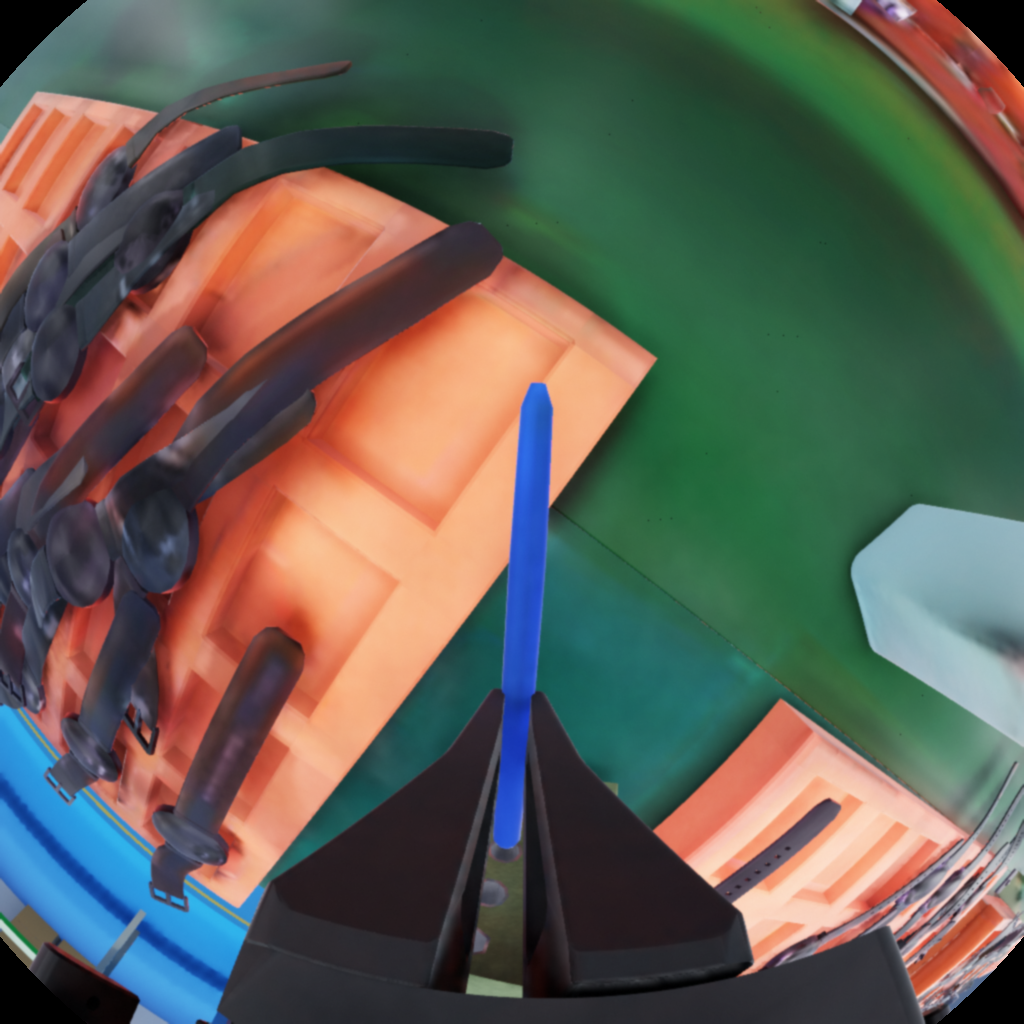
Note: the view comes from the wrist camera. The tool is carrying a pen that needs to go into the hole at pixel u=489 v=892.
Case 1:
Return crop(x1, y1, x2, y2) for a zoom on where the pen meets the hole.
crop(410, 790, 580, 960)
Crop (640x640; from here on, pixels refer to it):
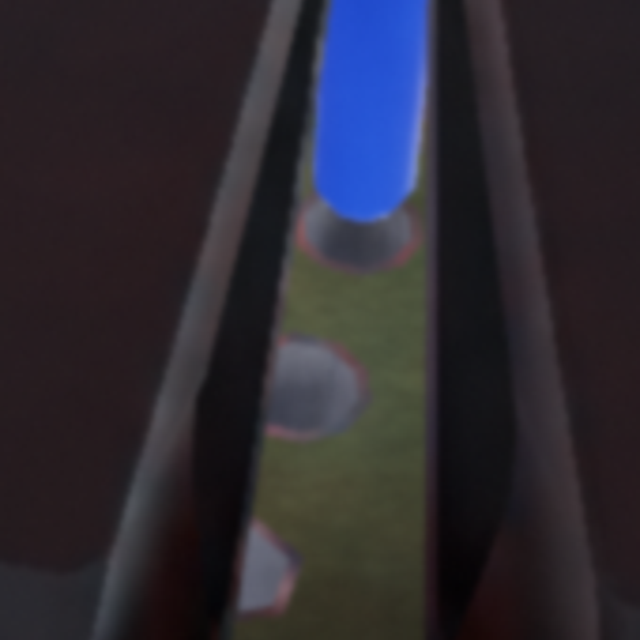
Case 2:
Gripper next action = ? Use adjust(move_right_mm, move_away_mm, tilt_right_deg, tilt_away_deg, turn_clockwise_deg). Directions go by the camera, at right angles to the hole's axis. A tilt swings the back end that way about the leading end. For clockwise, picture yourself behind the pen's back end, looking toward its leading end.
adjust(-3.4, -9.2, 1, 2, 0)
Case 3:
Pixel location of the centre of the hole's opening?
[298, 386]
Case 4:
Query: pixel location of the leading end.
[362, 196]
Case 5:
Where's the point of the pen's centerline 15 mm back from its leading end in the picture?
[372, 71]
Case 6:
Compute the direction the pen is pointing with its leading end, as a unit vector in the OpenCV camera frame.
[-0.06, 0.99, 0.15]
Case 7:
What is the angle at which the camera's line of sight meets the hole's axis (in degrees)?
35
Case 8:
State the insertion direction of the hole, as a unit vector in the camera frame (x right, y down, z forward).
[-0.08, 0.99, 0.12]
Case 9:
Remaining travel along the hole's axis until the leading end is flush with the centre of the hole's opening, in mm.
15.2 mm
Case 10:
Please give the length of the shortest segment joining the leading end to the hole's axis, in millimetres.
9.8
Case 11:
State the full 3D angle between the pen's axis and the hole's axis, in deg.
2
